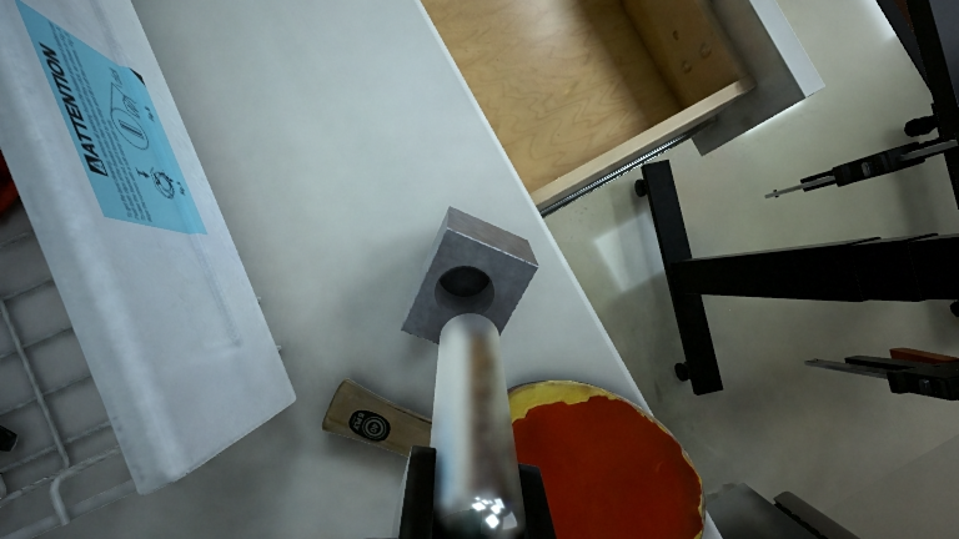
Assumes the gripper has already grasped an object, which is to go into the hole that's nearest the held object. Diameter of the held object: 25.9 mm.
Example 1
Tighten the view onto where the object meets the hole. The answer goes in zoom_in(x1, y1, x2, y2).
zoom_in(310, 210, 630, 530)
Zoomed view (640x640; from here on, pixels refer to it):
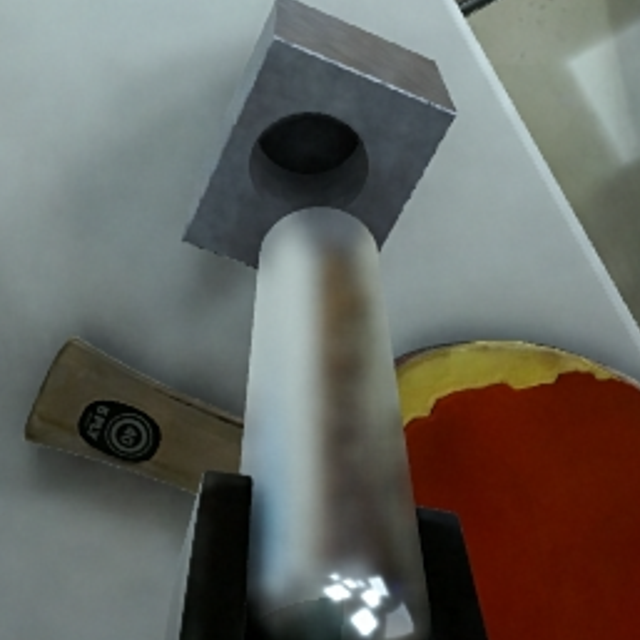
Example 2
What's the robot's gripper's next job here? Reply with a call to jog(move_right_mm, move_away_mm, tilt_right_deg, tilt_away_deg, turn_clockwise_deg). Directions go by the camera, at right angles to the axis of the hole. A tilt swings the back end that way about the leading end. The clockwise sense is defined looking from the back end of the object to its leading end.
jog(-1.9, -11.7, 0, -1, 0)
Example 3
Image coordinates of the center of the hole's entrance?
(309, 167)
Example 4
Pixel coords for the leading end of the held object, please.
(318, 254)
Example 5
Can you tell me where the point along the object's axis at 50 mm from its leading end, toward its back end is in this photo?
(323, 424)
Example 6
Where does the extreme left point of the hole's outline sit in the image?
(248, 168)
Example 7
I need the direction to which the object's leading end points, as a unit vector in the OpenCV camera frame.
[-0.04, -0.41, 0.91]
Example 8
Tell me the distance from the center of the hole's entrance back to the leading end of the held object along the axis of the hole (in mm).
19.5 mm
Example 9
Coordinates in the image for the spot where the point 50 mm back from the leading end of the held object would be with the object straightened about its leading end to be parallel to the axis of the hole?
(323, 422)
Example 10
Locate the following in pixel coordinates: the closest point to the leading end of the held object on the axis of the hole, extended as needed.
(309, 208)
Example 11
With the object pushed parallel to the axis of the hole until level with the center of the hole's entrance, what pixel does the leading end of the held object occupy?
(317, 210)
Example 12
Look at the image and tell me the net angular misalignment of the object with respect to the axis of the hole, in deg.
1 deg
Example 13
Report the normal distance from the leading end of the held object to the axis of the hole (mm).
11.9 mm
